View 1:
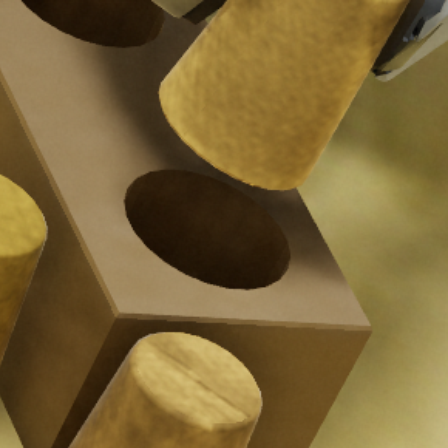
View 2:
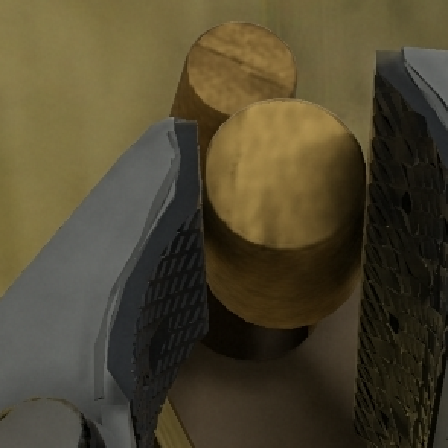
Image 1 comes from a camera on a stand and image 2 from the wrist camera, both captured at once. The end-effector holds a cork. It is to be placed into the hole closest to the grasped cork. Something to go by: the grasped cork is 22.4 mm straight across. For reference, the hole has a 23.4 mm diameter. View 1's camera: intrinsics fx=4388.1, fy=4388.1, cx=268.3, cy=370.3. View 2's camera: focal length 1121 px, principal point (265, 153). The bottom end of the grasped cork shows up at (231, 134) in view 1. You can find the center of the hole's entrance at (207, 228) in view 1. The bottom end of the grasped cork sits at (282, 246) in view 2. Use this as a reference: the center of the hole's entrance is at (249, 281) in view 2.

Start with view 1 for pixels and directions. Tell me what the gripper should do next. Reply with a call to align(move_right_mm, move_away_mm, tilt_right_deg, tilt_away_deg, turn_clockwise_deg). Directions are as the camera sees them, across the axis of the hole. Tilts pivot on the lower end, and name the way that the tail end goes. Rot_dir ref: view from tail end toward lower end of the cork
align(2.7, 0.2, -7, -7, 0)
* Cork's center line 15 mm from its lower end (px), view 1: (291, 46)
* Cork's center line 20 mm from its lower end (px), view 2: (283, 200)
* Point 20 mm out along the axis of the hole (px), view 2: (267, 229)
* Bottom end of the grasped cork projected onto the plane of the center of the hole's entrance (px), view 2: (268, 283)
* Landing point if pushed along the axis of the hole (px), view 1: (188, 220)
